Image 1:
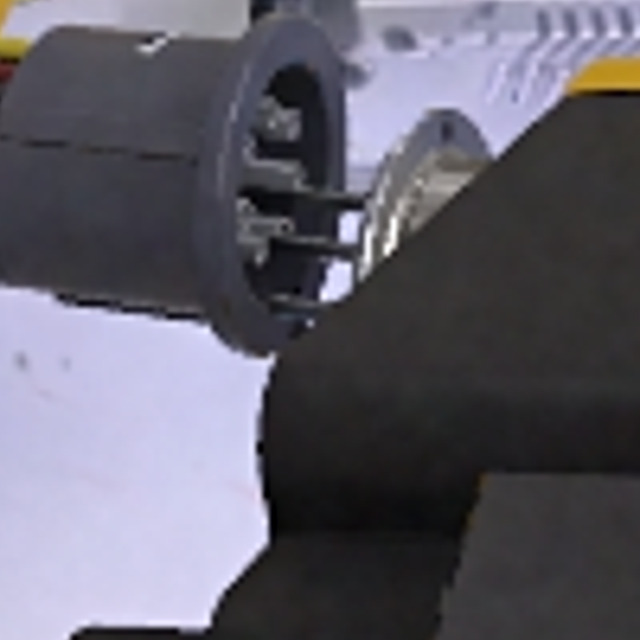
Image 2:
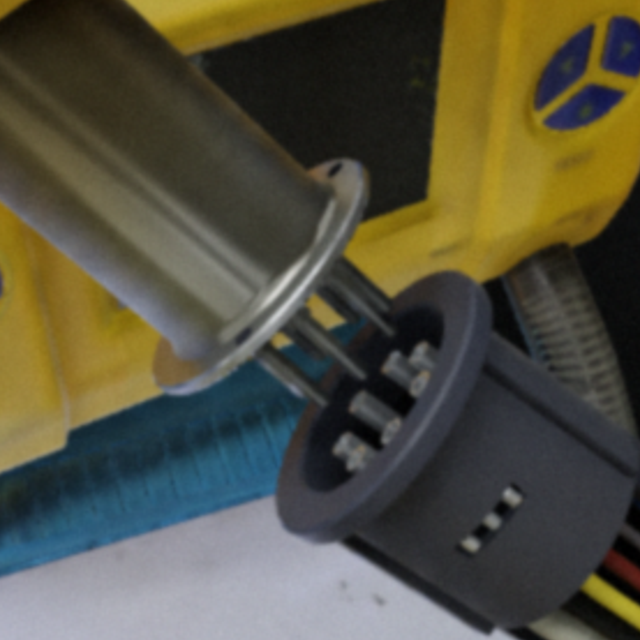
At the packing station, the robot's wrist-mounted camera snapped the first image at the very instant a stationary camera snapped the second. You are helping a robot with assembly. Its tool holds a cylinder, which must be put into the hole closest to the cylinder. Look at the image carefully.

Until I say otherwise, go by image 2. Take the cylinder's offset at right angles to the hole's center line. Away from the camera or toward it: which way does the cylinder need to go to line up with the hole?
toward
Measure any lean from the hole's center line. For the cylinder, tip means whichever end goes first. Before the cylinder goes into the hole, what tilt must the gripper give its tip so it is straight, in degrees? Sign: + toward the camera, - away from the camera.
+4.2°
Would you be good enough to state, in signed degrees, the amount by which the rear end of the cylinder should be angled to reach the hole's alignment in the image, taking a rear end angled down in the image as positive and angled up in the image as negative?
+5.9°
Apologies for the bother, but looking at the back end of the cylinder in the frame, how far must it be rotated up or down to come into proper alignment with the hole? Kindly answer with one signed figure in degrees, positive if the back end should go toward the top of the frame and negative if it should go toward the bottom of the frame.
-5.9°
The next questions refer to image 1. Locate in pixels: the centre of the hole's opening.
[288, 182]
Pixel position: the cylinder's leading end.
[301, 261]
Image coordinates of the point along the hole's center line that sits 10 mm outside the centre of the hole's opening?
[391, 195]
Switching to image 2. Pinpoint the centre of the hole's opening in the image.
[369, 395]
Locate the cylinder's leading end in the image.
[353, 356]
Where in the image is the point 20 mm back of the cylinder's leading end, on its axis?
[206, 227]
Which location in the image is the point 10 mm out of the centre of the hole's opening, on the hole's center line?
[287, 338]
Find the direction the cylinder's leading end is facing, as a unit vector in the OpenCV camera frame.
[0.67, 0.63, 0.40]
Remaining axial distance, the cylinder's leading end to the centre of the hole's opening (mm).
1.5 mm
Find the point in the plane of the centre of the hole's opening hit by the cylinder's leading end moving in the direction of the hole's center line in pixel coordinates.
[364, 364]
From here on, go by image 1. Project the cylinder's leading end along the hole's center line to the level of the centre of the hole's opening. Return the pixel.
[286, 259]
